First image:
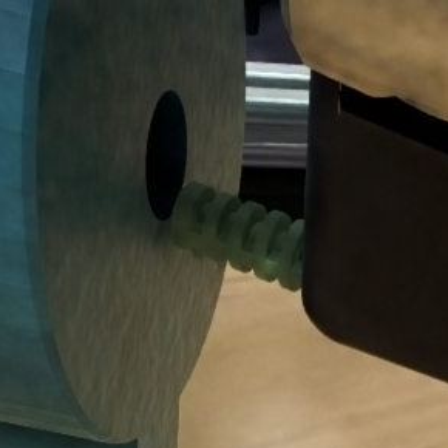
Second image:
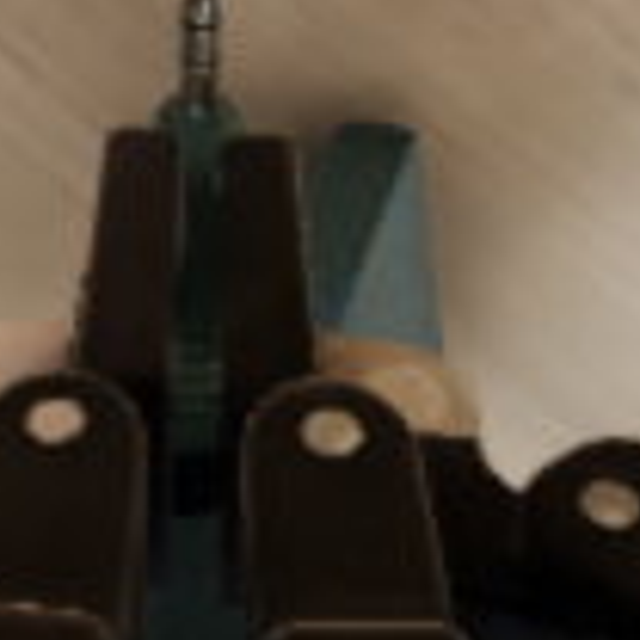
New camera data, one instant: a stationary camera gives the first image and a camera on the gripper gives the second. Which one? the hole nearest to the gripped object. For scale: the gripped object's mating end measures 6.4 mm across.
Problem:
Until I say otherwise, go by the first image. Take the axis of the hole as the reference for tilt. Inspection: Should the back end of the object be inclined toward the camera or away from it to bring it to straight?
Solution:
The back end should be inclined 6° away from the camera.

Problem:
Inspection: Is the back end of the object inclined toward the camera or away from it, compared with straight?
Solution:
The back end is inclined 6° toward the camera.

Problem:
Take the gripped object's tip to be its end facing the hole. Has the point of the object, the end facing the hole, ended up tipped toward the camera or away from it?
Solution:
Away from it

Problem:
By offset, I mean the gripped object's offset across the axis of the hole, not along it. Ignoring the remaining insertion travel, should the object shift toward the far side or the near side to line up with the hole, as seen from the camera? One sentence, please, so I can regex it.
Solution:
It should shift toward the near side.

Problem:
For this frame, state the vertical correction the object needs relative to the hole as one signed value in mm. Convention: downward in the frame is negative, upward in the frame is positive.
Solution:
+4.0 mm

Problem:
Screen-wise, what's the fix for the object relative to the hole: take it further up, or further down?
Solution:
Take it further up on the screen.

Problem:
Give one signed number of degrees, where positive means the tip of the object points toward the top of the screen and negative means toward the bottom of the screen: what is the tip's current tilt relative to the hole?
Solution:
7
